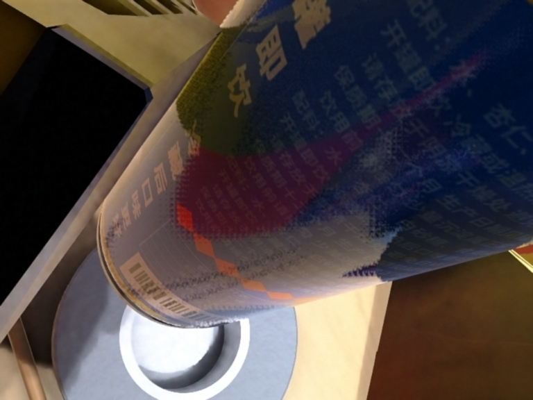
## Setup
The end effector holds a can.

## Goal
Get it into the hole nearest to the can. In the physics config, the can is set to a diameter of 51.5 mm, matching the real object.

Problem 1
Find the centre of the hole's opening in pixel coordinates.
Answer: [188, 332]
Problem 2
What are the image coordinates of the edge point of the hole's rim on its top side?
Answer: [190, 275]
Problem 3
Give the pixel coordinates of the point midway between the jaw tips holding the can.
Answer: [323, 150]
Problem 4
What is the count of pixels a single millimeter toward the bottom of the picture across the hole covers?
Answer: 2.2
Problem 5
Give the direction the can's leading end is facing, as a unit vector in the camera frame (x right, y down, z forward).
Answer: [-0.49, 0.31, 0.82]
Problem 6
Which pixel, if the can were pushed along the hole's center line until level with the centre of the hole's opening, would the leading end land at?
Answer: [128, 280]
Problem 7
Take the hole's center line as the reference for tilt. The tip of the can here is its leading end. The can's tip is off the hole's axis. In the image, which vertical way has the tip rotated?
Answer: Down
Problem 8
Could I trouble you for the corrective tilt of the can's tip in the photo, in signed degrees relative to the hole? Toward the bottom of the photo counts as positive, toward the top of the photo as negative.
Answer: -4°
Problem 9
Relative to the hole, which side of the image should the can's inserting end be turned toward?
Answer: Right
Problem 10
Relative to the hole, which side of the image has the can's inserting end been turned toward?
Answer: Left
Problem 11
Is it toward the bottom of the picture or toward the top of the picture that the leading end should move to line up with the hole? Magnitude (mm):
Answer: down, 23.2 mm
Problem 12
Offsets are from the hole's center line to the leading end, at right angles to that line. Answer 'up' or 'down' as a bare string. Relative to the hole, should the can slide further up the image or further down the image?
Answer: down
